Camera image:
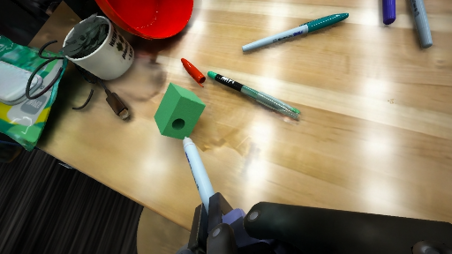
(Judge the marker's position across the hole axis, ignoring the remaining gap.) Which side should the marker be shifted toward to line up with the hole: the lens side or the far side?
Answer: the lens side
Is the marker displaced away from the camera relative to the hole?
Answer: Yes
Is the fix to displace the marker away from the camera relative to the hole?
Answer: No
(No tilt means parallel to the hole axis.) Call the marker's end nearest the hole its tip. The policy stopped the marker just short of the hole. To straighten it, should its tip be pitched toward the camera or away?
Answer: Its tip should be pitched away from the camera.
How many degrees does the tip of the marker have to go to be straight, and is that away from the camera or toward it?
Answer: 2°, away from the camera
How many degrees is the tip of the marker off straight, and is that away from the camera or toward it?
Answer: 2°, toward the camera
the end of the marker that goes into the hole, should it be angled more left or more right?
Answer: left
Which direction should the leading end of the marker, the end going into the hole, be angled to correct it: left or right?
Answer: left
